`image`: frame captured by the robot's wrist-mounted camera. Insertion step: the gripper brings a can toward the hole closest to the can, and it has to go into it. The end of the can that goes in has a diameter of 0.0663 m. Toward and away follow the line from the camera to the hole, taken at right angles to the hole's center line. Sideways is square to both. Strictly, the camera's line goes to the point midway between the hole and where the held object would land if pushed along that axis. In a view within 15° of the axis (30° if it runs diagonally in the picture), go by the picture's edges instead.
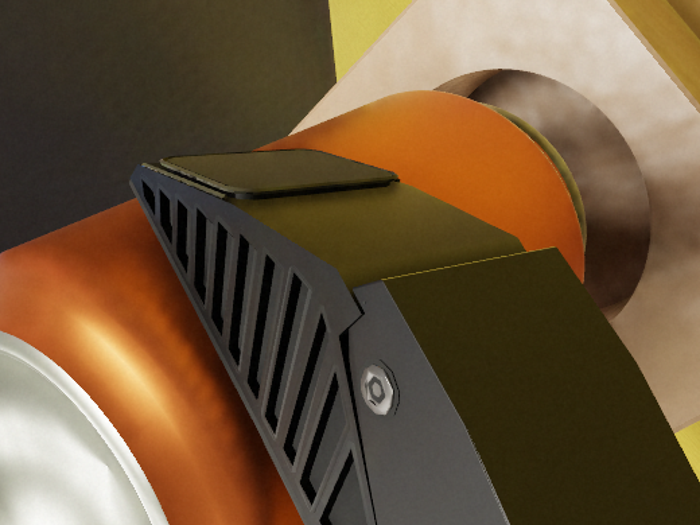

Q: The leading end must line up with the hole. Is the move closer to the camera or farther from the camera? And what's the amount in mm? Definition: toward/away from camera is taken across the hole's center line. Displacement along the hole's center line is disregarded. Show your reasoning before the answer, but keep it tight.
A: Leading end at (476, 215), hole at (502, 216)
Gap along the axis ≈ 9.8 mm
Pushed straight in, it lands at (493, 206)
Its miss has a component of 3.0 px farther from the camera
Scale that way ≈ 3.71 px/mm
Offset = 3.0 / 3.71 = 0.8 mm
So: closer, 0.8 mm
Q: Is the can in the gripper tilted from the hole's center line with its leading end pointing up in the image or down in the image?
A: up
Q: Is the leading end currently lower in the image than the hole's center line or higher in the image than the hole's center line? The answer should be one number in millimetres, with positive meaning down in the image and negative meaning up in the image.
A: -3.2
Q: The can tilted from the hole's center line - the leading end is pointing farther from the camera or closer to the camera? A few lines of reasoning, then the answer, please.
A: If it were straight, the can would be seen about 29° from end-on
It's seen about 36° from end-on
Its tail end leans 36 - 29 = 7° farther from the camera, so its leading end points closer to the camera
So: closer
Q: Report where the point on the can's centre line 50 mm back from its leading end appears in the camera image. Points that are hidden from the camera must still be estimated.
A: (346, 303)
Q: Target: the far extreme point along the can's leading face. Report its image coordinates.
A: (398, 255)
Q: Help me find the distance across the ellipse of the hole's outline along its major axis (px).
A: 294 px
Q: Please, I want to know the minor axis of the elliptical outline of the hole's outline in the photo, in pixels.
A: 262 px
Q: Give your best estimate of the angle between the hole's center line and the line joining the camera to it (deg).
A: 27°
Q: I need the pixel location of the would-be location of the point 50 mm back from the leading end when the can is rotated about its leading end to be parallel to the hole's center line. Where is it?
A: (358, 275)
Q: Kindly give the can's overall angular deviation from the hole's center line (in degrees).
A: 8°
